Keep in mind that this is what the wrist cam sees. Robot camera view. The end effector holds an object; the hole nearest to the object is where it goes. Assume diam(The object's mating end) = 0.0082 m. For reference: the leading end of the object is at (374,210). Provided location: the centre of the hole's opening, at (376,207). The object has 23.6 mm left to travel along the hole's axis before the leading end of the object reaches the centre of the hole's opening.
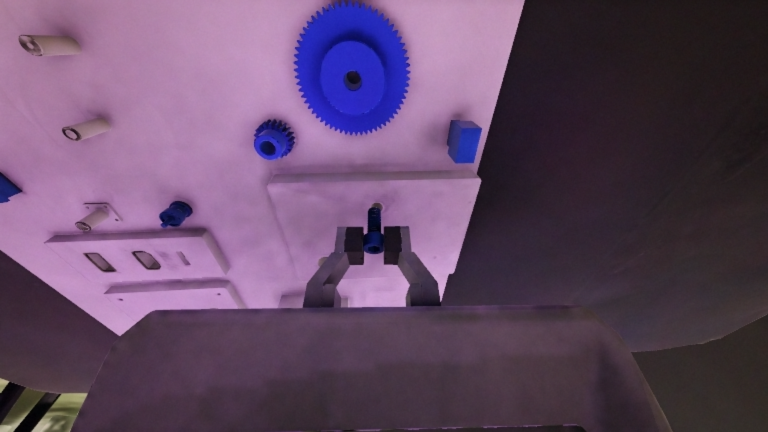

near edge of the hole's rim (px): (376,202)
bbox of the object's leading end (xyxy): [367, 206, 380, 214]
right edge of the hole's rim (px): (382,207)
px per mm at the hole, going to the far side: 1.1
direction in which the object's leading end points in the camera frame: [-0.01, -0.79, 0.61]
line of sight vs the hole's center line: 35.2 deg
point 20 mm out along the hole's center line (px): (378,224)
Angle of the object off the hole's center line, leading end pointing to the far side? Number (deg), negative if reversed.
-15.2
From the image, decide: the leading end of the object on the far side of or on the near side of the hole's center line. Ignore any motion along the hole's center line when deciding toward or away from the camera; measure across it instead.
near side
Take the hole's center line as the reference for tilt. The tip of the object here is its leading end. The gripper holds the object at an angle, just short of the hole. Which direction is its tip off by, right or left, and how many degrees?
Right, 4.0 degrees
